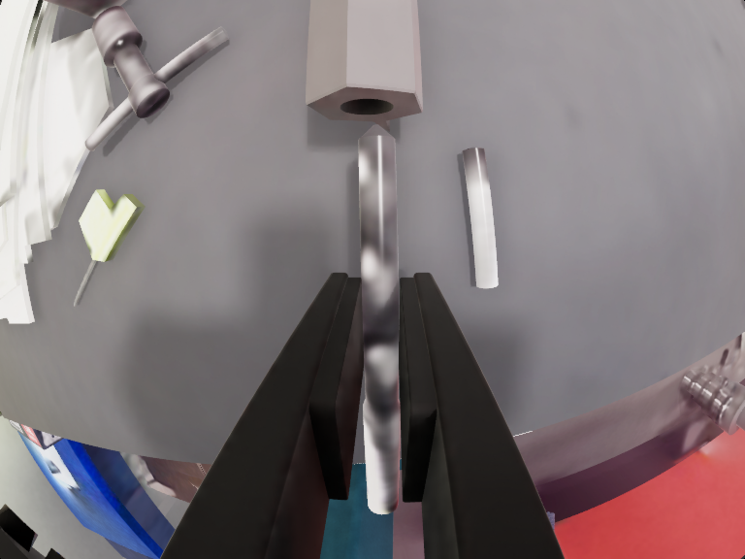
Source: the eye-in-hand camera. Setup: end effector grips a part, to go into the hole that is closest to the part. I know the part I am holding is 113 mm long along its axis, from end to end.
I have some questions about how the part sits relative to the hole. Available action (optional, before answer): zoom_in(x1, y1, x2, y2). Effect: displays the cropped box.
zoom_in(230, 70, 450, 290)
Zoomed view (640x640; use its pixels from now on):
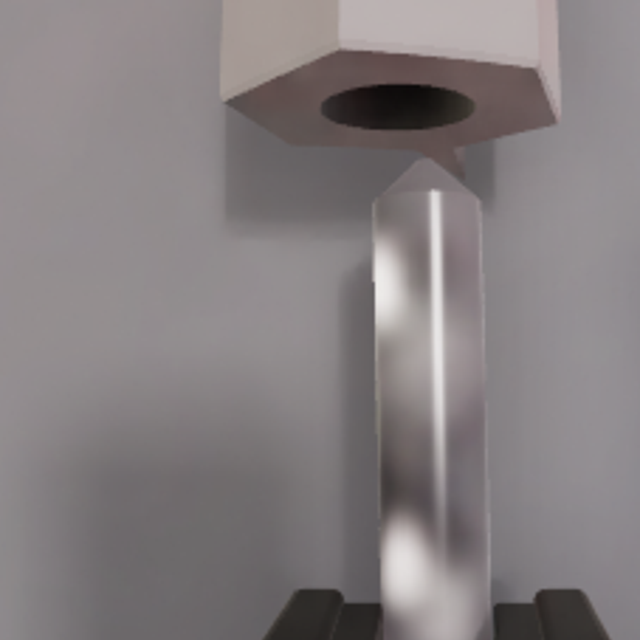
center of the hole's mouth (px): (397, 108)
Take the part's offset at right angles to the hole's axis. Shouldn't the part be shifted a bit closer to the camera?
Yes
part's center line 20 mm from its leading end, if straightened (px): (427, 420)
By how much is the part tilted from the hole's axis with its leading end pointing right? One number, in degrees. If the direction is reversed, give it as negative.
-1
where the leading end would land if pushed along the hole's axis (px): (425, 114)
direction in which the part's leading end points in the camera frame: [-0.02, -0.98, -0.21]
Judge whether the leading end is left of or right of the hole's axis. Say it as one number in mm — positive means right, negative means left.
2
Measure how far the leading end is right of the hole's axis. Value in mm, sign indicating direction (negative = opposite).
2
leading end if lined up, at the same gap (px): (398, 155)
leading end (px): (425, 160)
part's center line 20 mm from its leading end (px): (431, 420)
